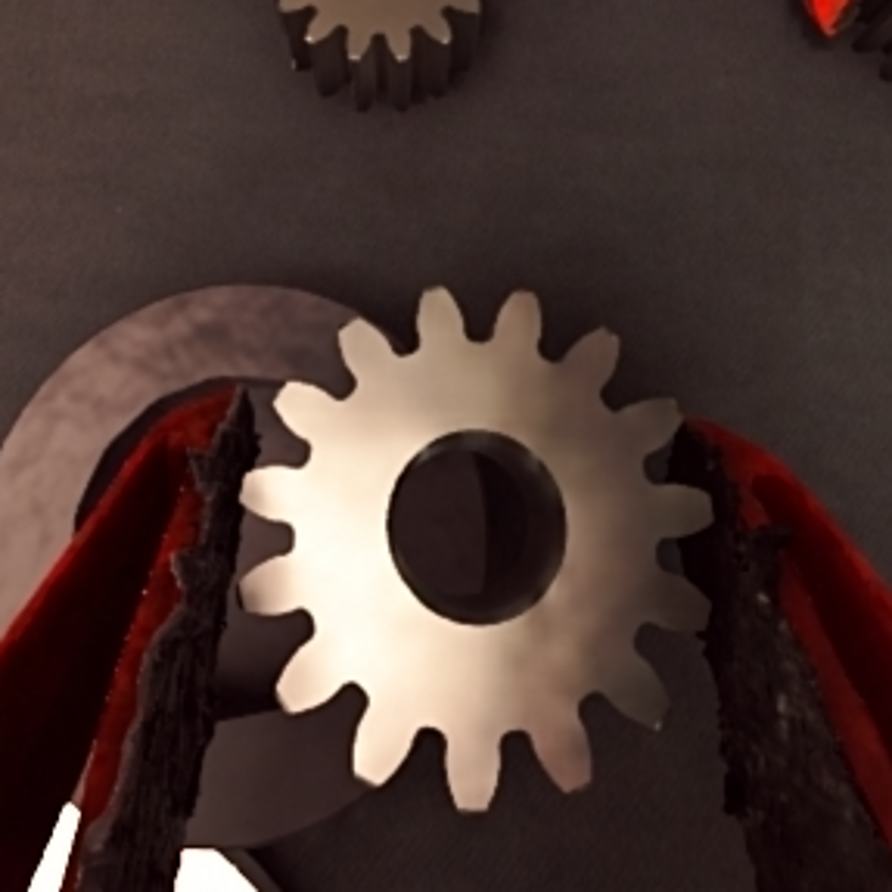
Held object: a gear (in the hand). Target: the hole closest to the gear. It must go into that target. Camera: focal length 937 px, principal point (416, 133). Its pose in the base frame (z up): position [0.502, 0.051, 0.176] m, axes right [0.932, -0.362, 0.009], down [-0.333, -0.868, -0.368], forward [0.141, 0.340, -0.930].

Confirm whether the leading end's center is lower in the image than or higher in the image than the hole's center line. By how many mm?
Higher, 2.6 mm
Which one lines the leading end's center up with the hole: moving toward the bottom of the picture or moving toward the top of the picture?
Down
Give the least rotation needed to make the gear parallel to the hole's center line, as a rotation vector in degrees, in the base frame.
[0, 0, 0]
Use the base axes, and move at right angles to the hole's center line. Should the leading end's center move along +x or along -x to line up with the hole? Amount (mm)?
-x, 29.0 mm
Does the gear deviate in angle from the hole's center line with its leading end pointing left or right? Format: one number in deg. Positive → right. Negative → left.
0
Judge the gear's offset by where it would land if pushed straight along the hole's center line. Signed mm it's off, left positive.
-30.1 mm
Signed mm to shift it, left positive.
30.1 mm
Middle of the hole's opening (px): (230, 537)
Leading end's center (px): (459, 520)
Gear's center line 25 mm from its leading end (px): (476, 524)
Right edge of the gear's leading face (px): (649, 520)
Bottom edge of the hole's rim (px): (217, 722)
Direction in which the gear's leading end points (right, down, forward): [-0.01, 0.37, 0.93]
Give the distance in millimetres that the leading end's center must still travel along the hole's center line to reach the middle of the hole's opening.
Unclear when looking along the axis: probably 24 to 40 mm. A side view would help.
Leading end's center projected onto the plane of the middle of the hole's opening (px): (449, 517)
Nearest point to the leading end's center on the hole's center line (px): (188, 545)
